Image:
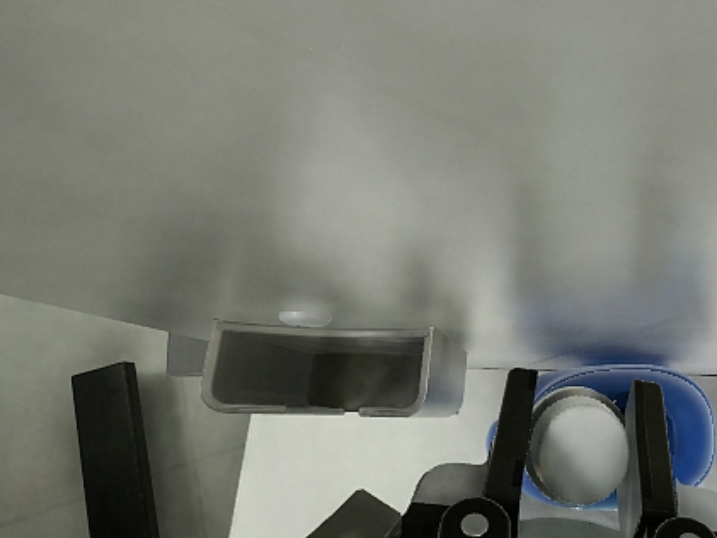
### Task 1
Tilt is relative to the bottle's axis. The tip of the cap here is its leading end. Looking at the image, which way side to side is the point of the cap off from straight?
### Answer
Left

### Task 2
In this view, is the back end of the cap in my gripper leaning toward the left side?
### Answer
No

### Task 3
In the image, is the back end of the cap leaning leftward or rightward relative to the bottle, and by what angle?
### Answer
Rightward, 3.5°

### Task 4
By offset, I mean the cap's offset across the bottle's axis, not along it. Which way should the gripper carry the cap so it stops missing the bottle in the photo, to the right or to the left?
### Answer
It should carry it to the right.

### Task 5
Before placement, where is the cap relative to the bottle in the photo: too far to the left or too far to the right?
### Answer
It's too far to the left.

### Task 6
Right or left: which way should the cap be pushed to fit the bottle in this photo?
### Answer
It should be pushed to the right.

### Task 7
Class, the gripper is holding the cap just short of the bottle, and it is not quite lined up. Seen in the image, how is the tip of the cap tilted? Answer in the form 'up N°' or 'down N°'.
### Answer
up 3.3°

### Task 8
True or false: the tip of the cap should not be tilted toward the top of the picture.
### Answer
True

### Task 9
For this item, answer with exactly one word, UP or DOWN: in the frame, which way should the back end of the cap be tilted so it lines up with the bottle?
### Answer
UP
